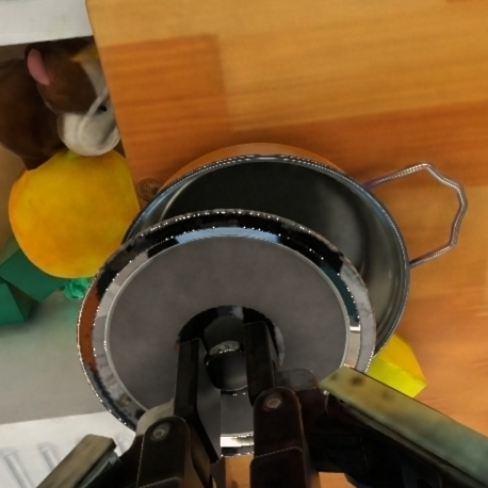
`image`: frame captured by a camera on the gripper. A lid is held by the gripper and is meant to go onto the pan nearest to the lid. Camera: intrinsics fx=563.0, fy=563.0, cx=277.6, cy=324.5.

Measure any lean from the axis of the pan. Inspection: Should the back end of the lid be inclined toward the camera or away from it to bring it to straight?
The back end should be inclined 3.9° away from the camera.
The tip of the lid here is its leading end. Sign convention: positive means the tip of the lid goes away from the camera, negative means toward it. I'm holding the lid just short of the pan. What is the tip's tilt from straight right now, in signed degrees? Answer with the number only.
3.9
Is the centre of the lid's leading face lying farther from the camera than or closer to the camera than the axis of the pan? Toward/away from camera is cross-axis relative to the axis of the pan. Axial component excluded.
farther
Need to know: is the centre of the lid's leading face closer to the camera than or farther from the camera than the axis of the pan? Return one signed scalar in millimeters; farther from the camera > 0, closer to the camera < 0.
+12.8
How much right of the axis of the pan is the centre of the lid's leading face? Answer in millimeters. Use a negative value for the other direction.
-12.7
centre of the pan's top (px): (264, 299)
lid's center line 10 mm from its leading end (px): (230, 363)
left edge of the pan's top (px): (114, 309)
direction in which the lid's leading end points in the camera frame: [-0.09, -0.54, 0.84]
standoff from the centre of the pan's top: 7.9 mm
